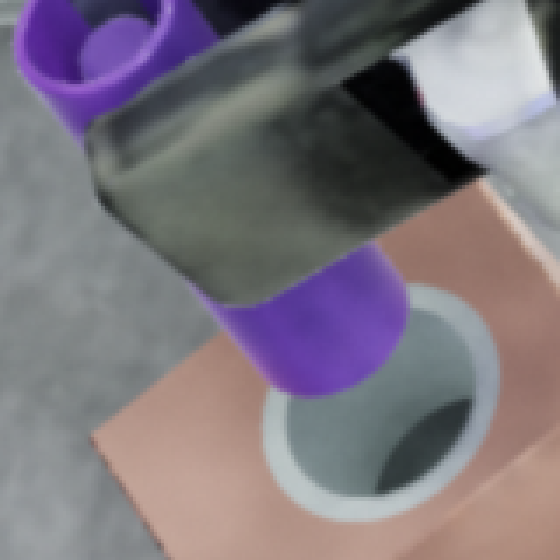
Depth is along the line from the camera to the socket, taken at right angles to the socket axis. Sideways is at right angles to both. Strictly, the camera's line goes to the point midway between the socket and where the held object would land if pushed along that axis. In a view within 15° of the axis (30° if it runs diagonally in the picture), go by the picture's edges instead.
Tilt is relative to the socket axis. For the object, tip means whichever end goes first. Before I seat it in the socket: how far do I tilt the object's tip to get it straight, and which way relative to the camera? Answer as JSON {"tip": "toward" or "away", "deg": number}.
{"tip": "away", "deg": 3}
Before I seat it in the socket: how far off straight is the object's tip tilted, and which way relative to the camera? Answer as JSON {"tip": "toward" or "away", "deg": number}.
{"tip": "toward", "deg": 3}
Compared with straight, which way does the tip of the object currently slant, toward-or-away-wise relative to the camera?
Toward the camera
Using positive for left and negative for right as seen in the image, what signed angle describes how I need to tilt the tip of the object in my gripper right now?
-4°
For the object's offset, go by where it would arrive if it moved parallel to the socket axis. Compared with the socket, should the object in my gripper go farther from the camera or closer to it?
It should go closer to the camera.
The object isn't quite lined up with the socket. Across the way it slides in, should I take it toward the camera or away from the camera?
toward
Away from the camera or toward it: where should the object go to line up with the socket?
Toward it
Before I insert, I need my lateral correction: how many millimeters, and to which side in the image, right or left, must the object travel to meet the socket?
2 mm, left
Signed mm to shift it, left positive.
2 mm
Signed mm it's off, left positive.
-2 mm
